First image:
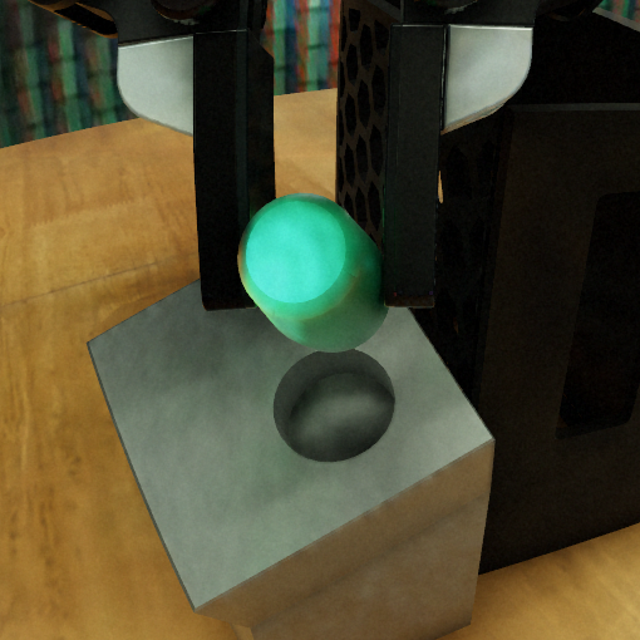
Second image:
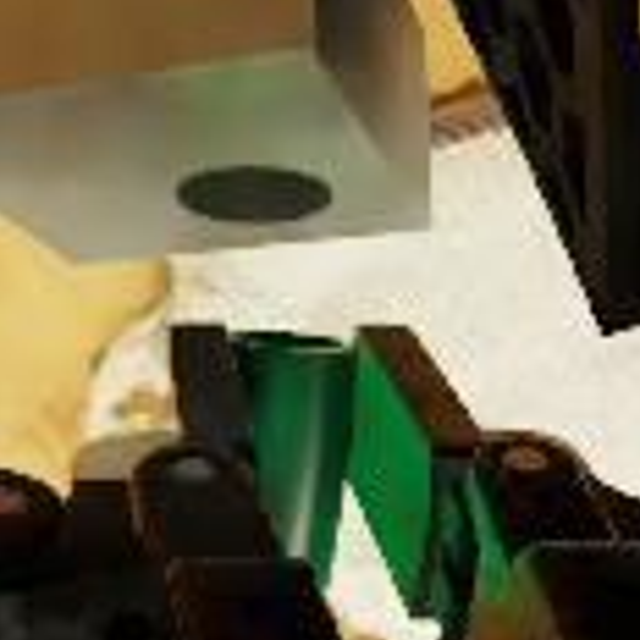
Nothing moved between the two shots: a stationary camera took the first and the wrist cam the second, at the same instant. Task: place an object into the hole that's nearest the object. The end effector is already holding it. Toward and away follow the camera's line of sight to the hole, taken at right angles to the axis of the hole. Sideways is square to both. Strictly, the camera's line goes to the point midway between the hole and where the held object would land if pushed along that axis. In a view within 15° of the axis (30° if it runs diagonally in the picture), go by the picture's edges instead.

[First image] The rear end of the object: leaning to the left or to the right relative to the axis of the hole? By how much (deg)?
Left, 8°
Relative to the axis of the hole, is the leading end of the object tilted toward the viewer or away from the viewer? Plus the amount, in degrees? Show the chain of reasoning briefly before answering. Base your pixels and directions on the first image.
Leading end at [333, 294]
30 mm back along its center line: [290, 263]
If it were straight, that would be at [294, 166]
The difference has a component of 75.6 px toward the viewer
At about 6.69 px/mm, that's 75.6 / 6.69 = 11.3 mm
Its rear end leans asin(11.3 / 30) = 22° that way, so its leading end points away from the viewer
Final answer: Away, 22°
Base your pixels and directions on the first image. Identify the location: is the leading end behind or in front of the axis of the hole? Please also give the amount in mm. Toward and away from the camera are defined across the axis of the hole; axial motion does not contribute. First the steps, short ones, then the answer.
The first image: leading end at [333, 294], hole at [333, 402]
The second image: leading end at [289, 340], hole at [254, 196]
Let g be the gap along the axis, d the offset away from the first image's camera, and s the offset to the right in the first image
s ≈ 6.5 mm
In the first image it looks 15.0 mm out along the axis: 0.41 g + 0.91 d - 0.06 s = 15.0
In the second image it looks 18.2 mm out along the axis: 0.93 g - 0.36 d - 0.08 s = 18.2
Solving: g = 22.7 mm, d = 6.7 mm
Final answer: Behind, 6.7 mm
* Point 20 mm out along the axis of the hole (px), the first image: [310, 353]
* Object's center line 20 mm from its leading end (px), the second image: [275, 491]
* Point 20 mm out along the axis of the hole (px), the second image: [251, 335]
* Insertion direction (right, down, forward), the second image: [0.06, -0.94, 0.33]
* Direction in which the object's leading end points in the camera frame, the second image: [0.07, -0.99, -0.08]
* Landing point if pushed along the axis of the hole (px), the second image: [291, 175]
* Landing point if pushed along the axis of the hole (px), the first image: [354, 357]
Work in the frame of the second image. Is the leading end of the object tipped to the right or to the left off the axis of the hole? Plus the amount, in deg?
Right, 4°
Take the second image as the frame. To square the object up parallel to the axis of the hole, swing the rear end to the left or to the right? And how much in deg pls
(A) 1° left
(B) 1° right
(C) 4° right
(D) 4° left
C
